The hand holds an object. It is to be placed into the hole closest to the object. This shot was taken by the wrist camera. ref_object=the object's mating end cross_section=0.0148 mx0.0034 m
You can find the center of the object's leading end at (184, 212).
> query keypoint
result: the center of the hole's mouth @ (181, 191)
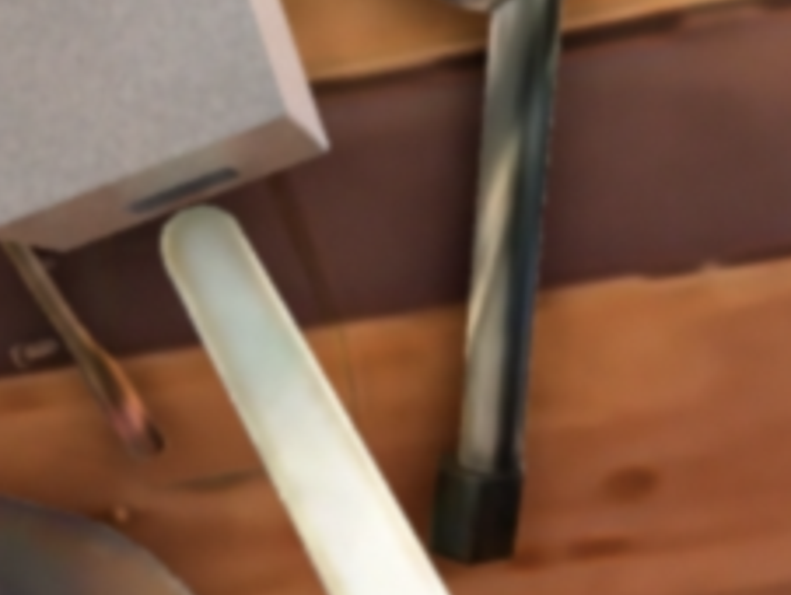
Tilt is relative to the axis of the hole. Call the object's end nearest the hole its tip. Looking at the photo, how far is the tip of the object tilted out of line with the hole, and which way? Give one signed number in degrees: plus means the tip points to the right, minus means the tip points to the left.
-9.6°
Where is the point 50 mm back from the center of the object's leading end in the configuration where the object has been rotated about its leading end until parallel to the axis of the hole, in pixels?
(275, 491)
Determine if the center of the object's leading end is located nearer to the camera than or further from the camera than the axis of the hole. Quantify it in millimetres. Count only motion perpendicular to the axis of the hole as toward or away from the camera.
Hard to tell from this view: probably between 7 mm nearer and 4 mm further. A closer look or another angle would help.
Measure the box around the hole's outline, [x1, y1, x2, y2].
[118, 166, 243, 214]
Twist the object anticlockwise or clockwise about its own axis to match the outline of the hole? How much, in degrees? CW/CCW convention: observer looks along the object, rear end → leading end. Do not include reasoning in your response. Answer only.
anticlockwise, 18.8 degrees
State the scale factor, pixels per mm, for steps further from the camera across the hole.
1.4
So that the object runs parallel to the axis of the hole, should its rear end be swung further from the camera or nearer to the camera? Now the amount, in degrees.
further, 10.5 degrees
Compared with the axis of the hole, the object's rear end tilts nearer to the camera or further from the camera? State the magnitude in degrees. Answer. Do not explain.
nearer, 10.5 degrees
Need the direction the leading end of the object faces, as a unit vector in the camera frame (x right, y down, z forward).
[-0.48, -0.85, 0.20]
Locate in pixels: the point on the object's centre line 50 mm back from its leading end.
(322, 468)
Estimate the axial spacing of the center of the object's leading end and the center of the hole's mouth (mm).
4 mm
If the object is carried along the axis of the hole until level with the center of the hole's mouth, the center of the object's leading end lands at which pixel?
(176, 189)
